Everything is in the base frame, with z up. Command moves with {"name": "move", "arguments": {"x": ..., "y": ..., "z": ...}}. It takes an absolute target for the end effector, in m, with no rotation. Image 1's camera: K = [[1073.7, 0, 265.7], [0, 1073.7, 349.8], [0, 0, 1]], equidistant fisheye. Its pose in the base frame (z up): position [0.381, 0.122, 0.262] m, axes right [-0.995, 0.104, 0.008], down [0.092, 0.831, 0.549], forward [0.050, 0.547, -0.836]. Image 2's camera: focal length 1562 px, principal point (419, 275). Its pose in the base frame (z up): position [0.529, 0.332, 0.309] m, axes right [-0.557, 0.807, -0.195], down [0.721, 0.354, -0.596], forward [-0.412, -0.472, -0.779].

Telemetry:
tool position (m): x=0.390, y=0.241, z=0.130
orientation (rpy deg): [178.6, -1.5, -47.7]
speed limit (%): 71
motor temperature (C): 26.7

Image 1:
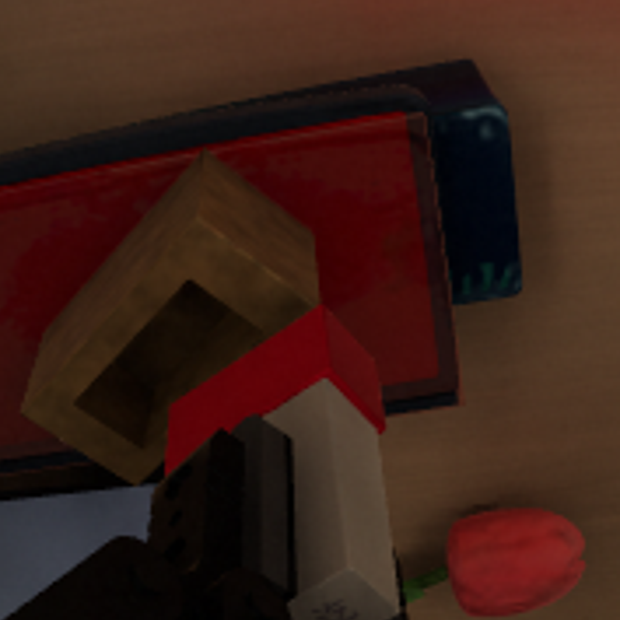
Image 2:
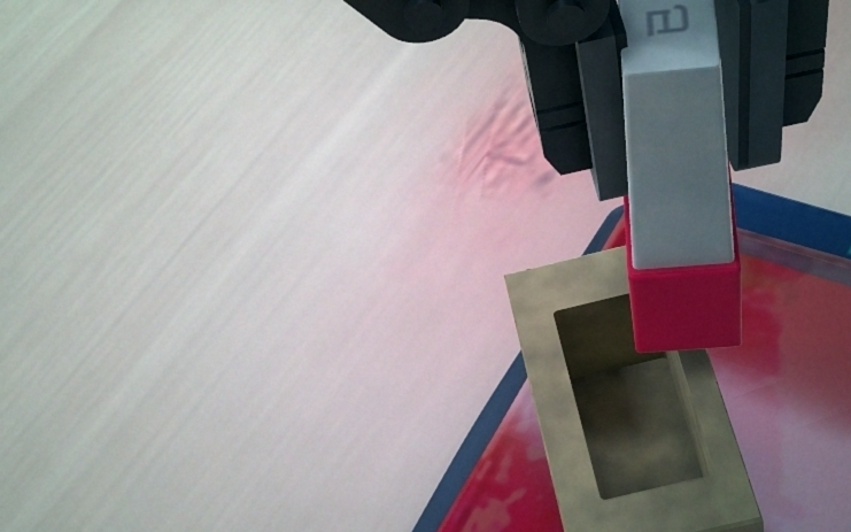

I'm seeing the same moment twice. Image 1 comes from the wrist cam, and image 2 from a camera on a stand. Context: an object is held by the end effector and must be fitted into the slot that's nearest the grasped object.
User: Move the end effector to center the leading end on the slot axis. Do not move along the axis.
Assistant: {"name": "move", "arguments": {"x": 0.412, "y": 0.242, "z": 0.130}}
